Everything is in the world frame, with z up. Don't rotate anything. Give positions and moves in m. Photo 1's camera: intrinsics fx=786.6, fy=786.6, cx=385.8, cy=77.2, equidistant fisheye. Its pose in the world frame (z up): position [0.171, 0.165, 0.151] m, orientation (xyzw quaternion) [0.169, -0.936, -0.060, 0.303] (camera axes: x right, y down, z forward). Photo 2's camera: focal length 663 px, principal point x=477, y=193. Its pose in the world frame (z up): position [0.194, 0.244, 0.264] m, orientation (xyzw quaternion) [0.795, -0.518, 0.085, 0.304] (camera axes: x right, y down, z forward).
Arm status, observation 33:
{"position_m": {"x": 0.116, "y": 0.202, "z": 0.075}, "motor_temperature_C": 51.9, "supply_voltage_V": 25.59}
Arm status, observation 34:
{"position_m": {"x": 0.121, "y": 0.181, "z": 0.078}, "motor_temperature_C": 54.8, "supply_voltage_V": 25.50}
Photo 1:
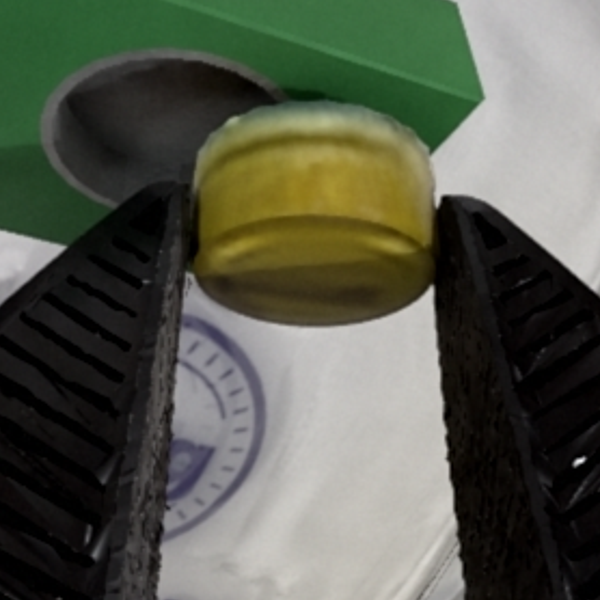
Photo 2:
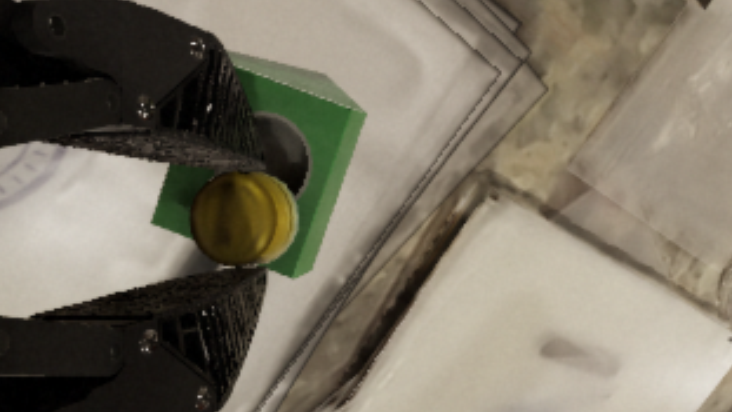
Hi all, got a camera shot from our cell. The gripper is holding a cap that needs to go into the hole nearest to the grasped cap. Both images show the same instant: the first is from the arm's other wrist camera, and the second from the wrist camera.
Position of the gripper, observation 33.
{"x": 0.116, "y": 0.202, "z": 0.075}
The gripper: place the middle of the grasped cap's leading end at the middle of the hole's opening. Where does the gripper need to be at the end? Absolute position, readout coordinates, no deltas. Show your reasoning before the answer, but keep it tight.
Now at {"x": 0.121, "y": 0.181, "z": 0.078}
Move by {"x": 0.015, "y": 0.002, "z": -0.008}
x: 0.121 + 0.015 = 0.136
y: 0.181 + 0.002 = 0.183
z: 0.078 - 0.008 = 0.070
=> {"x": 0.136, "y": 0.183, "z": 0.070}
